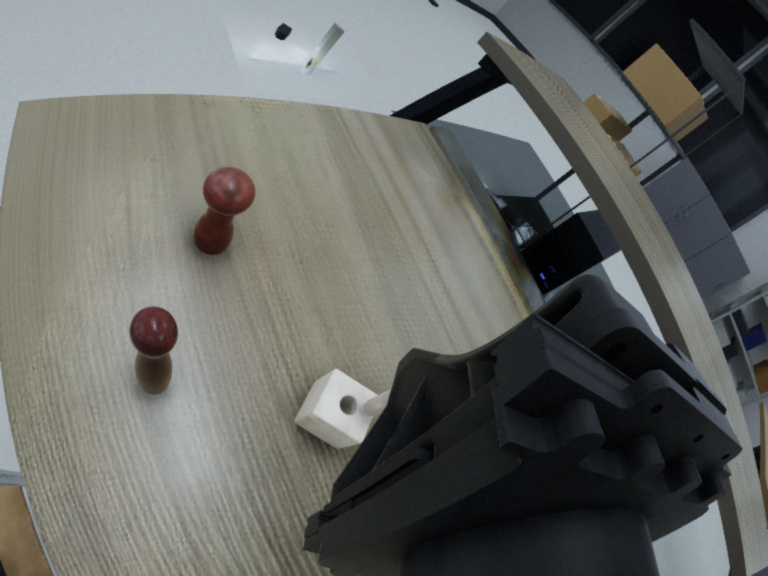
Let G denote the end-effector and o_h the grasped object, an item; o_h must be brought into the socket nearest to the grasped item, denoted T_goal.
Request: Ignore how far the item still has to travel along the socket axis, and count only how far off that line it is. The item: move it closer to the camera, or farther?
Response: Closer
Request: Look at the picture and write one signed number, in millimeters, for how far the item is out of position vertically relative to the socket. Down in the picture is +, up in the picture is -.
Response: +5.7 mm
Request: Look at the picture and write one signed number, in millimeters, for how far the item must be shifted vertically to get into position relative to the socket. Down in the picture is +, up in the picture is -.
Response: -5.7 mm
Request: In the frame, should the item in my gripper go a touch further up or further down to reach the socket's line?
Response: up
